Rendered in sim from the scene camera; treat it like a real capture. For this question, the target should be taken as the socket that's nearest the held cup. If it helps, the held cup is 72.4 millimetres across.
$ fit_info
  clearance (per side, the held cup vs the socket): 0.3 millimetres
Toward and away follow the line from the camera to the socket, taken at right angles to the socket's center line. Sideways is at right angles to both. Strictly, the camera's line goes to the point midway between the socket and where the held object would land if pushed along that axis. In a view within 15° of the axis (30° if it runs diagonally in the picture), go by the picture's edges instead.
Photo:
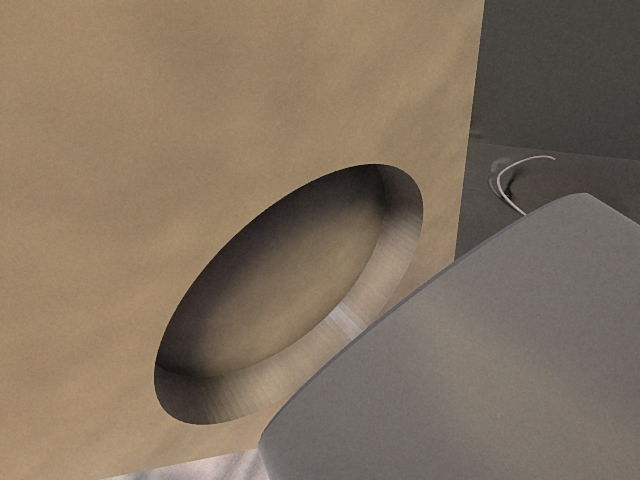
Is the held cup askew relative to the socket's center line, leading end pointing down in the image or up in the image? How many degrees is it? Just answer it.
10° up
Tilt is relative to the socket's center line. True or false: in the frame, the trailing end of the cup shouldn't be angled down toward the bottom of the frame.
True
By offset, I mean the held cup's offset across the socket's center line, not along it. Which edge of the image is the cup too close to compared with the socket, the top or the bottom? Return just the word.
top
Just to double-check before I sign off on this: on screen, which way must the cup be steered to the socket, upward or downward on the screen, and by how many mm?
Downward, 11.1 mm
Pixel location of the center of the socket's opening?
(322, 308)
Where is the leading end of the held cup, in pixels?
(423, 336)
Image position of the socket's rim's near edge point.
(228, 241)
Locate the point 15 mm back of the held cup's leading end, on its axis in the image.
(482, 409)
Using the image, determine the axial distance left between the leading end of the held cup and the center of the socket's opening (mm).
20.7
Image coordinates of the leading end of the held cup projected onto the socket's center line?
(386, 377)
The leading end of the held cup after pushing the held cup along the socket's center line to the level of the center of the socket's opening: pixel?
(353, 275)
